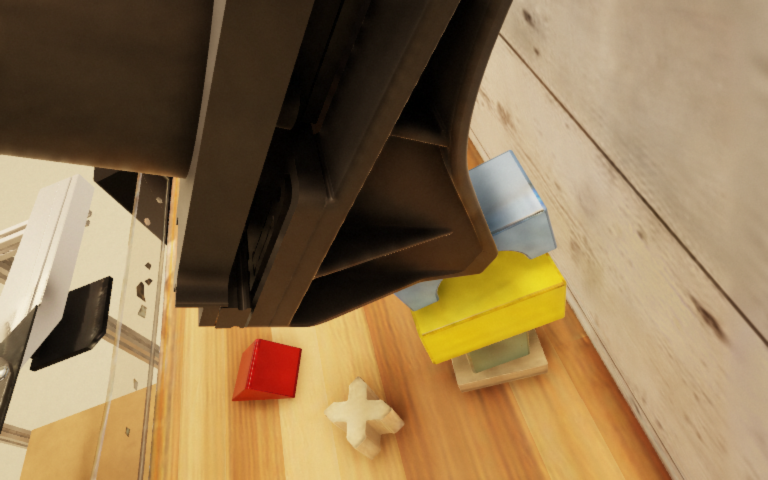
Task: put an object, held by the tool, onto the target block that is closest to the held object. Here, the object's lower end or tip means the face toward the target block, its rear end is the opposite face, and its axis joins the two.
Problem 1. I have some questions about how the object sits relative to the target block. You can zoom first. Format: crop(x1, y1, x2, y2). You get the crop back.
crop(280, 80, 610, 410)
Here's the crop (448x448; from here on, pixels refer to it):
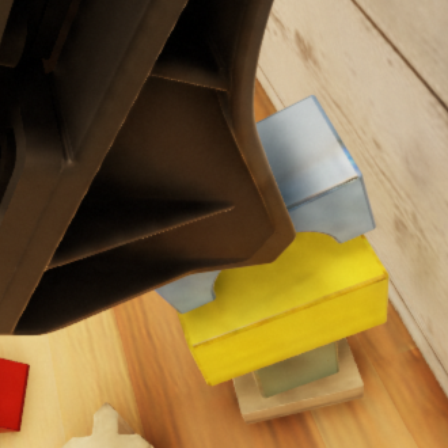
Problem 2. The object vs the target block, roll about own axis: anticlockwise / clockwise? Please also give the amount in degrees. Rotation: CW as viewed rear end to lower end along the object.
2° clockwise
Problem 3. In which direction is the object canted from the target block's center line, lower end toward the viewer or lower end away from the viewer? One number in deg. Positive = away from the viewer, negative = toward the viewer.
5
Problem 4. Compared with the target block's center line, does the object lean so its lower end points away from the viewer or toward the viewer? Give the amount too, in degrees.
5° away
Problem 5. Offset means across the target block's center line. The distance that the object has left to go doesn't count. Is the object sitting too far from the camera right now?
Yes
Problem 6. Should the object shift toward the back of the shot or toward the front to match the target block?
Toward the front
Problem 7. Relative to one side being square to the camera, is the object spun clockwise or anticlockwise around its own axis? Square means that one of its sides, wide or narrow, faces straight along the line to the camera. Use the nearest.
clockwise
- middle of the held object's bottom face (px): (257, 232)
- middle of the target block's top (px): (269, 272)
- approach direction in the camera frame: [0.27, 0.58, 0.77]
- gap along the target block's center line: 6.5 mm
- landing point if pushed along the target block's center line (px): (260, 244)
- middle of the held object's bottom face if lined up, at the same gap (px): (267, 260)
